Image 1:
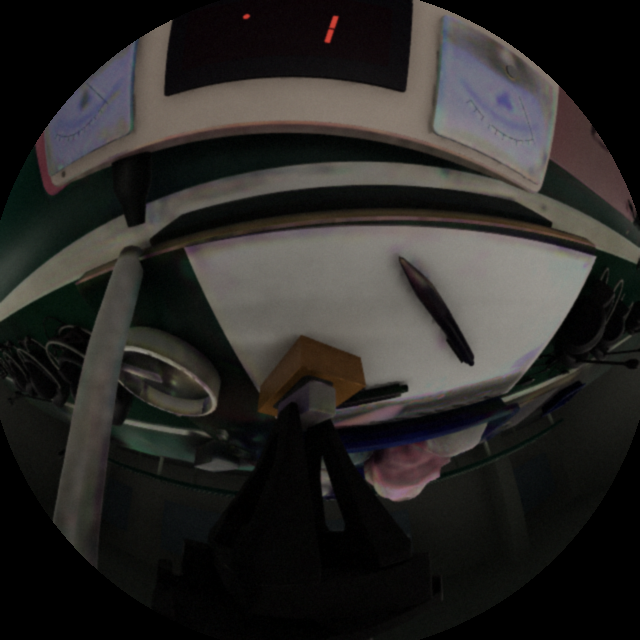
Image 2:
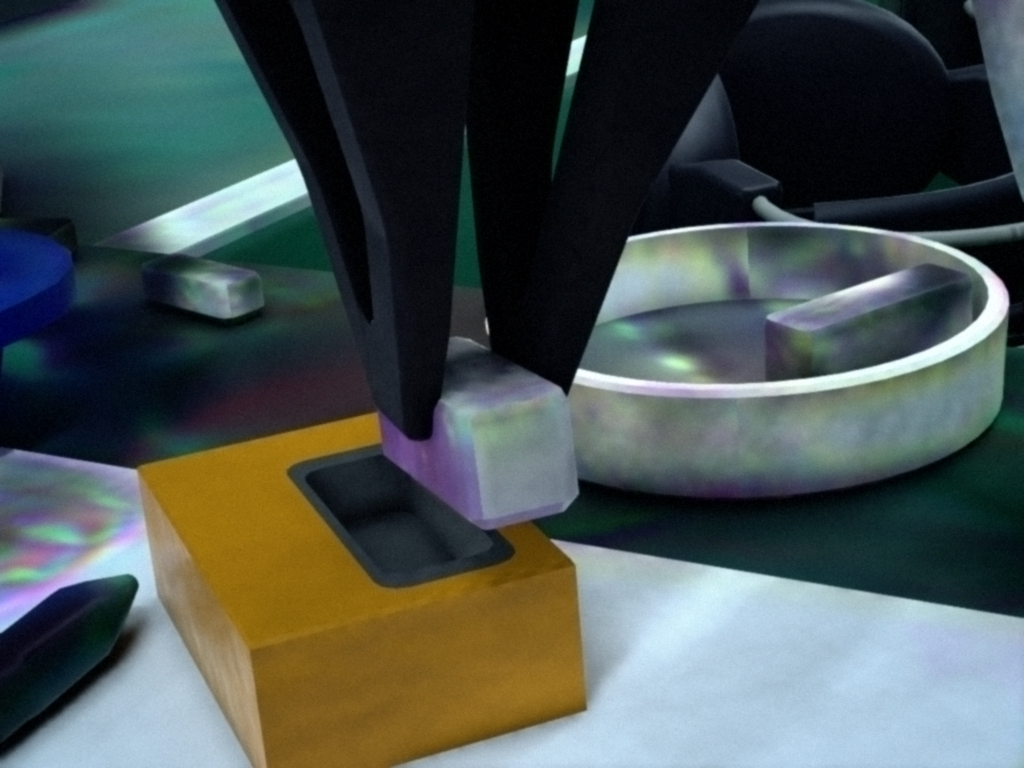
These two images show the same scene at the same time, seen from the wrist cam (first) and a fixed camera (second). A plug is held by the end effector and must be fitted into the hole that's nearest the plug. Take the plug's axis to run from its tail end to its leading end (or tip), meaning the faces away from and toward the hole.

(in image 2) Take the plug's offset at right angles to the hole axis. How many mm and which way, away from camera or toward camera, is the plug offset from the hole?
14.1 mm toward the camera.
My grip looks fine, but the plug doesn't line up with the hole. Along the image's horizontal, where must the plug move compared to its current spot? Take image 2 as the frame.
To the left of it.
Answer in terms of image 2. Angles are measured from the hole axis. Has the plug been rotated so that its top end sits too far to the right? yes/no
no
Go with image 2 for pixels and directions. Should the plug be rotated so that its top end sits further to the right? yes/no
yes
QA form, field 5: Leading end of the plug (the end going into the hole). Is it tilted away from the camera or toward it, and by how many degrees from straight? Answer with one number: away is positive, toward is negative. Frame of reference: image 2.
-6°
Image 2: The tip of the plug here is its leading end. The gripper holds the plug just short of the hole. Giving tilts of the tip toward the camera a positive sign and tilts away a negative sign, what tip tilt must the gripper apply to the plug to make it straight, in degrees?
-6°
